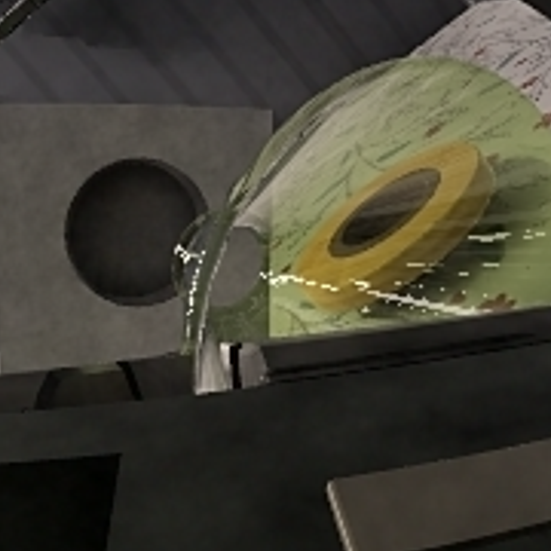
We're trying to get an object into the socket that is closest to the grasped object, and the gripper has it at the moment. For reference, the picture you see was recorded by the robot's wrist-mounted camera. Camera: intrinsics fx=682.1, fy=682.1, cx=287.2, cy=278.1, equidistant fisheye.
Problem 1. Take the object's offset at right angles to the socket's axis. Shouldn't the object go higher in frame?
Yes

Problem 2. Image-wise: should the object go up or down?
Up
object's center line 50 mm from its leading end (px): [335, 304]
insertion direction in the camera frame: [-0.33, -0.12, 0.94]
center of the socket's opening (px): [139, 232]
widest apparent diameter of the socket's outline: 150 px
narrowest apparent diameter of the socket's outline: 146 px
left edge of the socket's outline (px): [64, 235]
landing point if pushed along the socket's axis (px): [216, 261]

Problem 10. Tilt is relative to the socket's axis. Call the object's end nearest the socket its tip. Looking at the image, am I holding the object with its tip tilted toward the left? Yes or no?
Yes
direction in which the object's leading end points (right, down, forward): [-0.54, -0.18, 0.82]
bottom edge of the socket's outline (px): [141, 307]

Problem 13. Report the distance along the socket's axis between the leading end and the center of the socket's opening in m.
Unclear from nearly end-on: probably 0.000 to 0.015 m. A side view would settle it.
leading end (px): [223, 263]
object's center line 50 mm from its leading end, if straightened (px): [283, 288]
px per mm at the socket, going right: 3.7

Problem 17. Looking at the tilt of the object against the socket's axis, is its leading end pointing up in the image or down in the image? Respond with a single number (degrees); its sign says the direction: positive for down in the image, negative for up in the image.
-5

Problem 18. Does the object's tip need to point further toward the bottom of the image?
Yes
